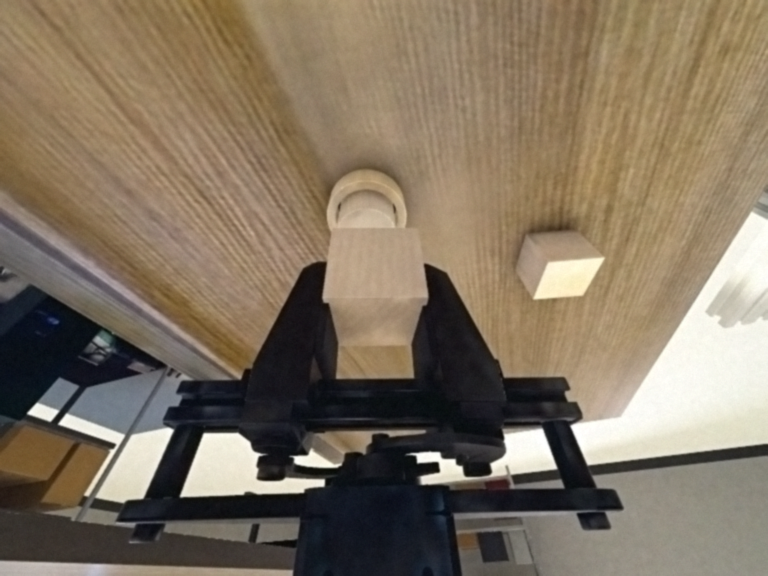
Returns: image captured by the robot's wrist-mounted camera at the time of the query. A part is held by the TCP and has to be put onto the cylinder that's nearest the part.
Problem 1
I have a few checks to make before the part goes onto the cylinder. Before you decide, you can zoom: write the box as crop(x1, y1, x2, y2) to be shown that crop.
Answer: crop(230, 70, 510, 350)
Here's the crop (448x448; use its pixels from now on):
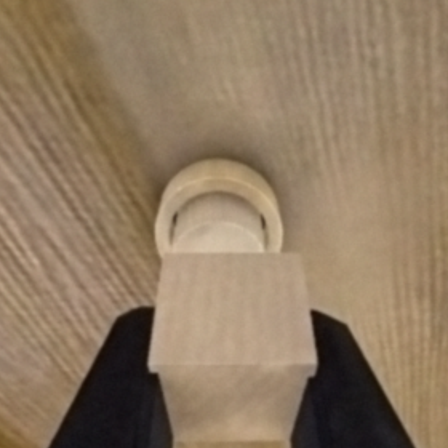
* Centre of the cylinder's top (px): (218, 266)
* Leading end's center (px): (232, 300)
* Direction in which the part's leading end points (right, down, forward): [-0.02, -0.79, 0.61]
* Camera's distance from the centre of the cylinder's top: 13.7 cm
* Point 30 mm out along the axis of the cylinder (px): (217, 331)
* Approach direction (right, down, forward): [-0.04, -0.68, 0.73]
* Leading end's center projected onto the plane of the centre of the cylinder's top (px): (231, 237)
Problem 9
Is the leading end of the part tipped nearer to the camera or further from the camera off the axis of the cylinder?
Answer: Nearer
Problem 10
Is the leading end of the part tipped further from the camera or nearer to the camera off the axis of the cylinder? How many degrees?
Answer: Nearer, 9 deg
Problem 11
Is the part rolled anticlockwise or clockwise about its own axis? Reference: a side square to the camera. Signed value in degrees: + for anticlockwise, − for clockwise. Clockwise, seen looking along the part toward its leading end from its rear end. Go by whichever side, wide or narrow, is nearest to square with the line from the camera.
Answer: 0
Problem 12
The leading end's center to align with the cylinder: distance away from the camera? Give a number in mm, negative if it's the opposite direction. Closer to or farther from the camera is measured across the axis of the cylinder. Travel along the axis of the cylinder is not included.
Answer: 9.9
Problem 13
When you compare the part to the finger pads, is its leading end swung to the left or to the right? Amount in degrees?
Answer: 0 deg
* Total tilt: 9 deg
